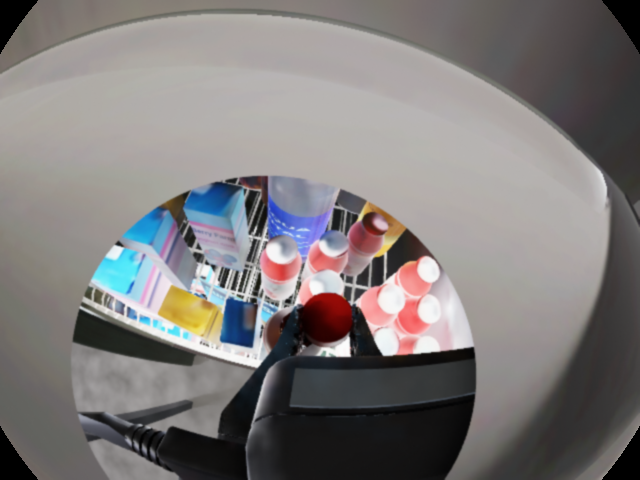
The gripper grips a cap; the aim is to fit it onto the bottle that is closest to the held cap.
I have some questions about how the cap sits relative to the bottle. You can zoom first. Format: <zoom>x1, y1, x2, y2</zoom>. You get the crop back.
<zoom>270, 270, 390, 390</zoom>
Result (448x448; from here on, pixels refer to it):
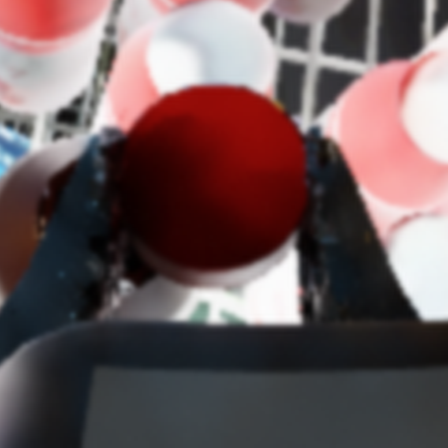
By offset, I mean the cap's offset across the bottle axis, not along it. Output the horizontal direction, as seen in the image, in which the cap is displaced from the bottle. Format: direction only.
right
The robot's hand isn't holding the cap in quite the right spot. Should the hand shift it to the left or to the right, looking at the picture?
It should shift it to the left.
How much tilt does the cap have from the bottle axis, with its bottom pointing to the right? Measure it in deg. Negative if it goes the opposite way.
11
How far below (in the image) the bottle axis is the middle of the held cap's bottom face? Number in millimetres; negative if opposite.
-1.0
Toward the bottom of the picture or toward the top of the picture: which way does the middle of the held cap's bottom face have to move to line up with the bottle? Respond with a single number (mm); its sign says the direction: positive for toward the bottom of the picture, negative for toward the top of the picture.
1.0
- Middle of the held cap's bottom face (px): (213, 195)
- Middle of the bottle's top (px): (112, 212)
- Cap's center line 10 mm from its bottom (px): (214, 182)
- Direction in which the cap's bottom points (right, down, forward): [0.01, 0.50, 0.87]
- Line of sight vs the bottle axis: 12°
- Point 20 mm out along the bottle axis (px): (125, 189)
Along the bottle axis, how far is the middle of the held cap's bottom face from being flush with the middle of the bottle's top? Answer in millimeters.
Can't tell exactly when looking along the axis: about 7 to 25 mm. A side view would settle it.
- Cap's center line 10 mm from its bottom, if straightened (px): (226, 182)
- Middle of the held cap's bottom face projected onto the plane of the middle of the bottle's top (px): (197, 210)
